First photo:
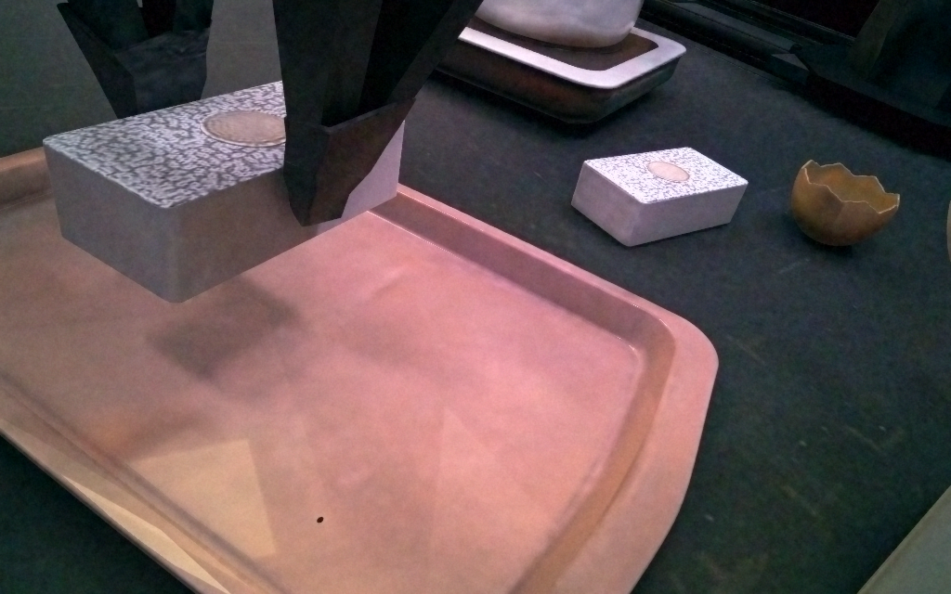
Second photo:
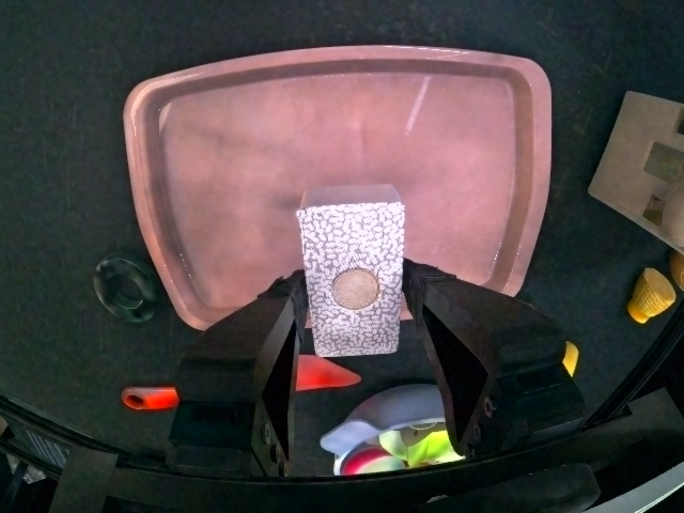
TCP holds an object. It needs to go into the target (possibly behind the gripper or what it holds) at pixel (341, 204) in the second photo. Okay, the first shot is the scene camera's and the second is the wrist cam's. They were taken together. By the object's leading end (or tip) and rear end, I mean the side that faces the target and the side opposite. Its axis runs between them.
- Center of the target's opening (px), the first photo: (288, 288)
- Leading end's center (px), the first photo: (249, 212)
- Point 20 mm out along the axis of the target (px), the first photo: (290, 227)
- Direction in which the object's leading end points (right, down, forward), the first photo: [-0.17, 0.81, 0.56]
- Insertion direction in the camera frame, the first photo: [-0.19, 0.80, 0.57]
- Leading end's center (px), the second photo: (352, 263)
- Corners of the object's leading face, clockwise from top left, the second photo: (303, 188), (395, 183), (391, 323), (317, 327)
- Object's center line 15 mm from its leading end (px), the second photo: (354, 282)
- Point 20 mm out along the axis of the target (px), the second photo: (344, 220)
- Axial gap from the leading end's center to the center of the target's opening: 31.3 mm
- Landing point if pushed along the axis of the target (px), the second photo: (347, 232)
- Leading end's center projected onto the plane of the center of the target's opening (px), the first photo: (250, 315)
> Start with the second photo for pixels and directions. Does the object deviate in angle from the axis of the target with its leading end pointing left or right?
Right
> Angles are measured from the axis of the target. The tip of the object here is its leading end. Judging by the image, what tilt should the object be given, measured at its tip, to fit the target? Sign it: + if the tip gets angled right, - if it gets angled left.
-2°
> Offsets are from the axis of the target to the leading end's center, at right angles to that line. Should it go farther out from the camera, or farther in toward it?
Farther in toward the camera, 15.8 mm.
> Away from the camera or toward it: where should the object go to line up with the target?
Toward it
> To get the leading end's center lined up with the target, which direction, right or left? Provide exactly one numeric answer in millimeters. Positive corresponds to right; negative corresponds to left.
-0.1
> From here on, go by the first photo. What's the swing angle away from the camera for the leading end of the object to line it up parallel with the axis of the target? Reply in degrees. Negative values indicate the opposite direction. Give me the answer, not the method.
1
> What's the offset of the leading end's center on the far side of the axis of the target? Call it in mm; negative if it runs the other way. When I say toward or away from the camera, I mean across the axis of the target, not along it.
-12.4
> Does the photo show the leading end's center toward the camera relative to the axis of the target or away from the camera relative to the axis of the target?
Toward
